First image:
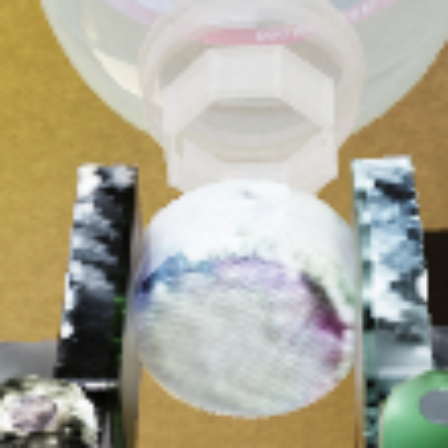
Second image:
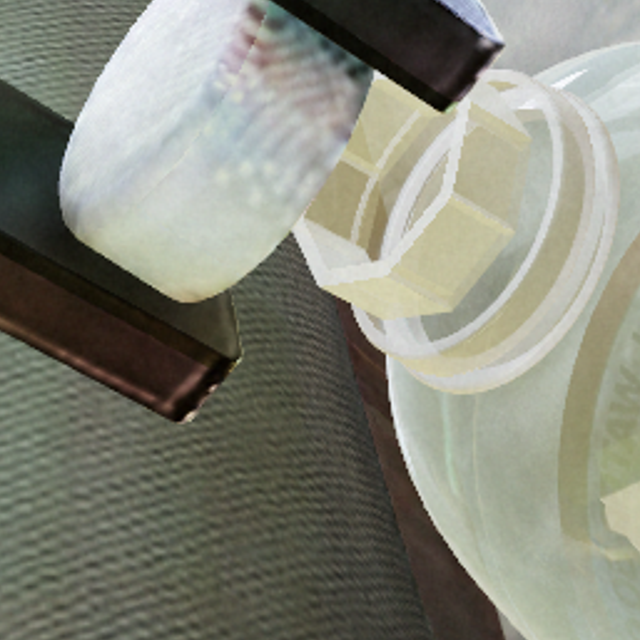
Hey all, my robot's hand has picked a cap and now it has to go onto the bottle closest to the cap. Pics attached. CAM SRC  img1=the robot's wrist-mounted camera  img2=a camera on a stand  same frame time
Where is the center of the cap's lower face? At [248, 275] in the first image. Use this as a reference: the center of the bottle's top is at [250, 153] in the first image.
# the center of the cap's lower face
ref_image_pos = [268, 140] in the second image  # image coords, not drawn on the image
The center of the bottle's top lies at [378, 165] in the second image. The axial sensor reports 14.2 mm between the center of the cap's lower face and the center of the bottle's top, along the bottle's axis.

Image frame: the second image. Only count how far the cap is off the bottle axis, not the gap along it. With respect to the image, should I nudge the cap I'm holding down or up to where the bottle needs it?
up
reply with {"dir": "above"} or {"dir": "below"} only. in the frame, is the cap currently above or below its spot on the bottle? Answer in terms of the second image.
{"dir": "below"}
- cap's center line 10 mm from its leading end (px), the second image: [165, 75]
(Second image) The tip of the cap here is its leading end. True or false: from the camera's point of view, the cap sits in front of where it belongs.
True
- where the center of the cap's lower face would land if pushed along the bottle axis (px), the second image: [397, 212]
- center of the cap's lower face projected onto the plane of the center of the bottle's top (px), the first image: [248, 190]
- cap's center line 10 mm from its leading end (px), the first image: [246, 330]
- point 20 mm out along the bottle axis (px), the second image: [199, 63]
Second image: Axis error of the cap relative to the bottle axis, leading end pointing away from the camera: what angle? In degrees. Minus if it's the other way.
-9
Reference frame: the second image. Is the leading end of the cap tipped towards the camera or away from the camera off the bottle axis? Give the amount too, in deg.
9° towards
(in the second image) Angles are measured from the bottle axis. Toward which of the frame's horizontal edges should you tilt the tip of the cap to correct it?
Toward the top edge
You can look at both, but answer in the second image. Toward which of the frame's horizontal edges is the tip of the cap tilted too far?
Toward the bottom edge
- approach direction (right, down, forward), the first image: [0.05, -0.73, 0.68]
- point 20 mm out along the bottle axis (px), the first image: [249, 276]
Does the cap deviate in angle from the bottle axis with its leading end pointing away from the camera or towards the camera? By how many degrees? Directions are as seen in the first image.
10° away
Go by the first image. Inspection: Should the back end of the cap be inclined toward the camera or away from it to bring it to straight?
The back end should be inclined 10° away from the camera.
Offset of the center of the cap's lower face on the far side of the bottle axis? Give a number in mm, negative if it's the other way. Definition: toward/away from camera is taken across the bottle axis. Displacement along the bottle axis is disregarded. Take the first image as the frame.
6.0
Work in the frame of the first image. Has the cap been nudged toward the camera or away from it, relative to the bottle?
Away from it
